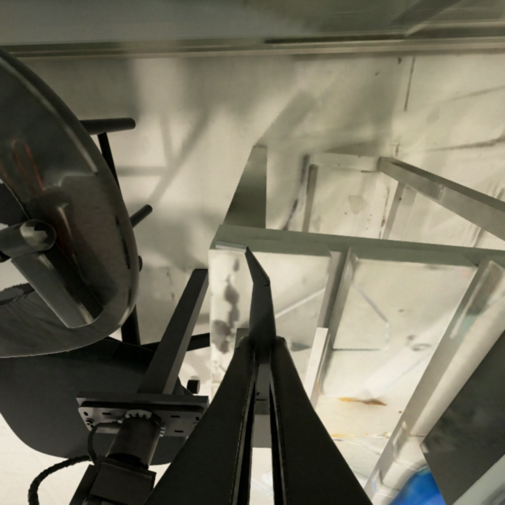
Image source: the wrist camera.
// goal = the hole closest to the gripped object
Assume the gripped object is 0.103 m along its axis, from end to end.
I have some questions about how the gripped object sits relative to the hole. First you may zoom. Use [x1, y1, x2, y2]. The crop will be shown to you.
[220, 320, 320, 420]
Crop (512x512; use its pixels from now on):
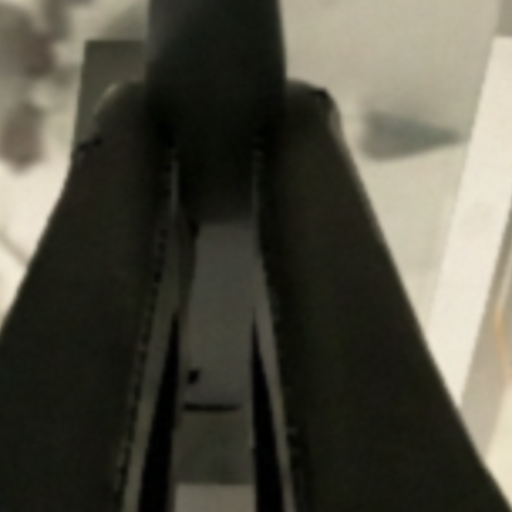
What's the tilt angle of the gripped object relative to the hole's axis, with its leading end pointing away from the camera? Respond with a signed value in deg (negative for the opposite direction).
16.6
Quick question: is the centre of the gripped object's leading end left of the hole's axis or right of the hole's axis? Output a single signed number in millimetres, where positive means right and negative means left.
2
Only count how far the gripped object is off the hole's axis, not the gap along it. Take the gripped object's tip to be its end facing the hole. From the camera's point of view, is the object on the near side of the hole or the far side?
The near side.
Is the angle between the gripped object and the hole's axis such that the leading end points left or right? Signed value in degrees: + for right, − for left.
0.6
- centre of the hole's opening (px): x=194, y=394
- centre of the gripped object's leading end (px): x=218, y=394
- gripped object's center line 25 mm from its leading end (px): x=216, y=292
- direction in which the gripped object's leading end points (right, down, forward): [0.04, 0.71, 0.70]
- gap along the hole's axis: 3 mm
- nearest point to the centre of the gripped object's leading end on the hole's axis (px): x=193, y=376
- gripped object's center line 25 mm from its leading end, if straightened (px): x=217, y=212
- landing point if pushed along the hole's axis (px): x=218, y=412
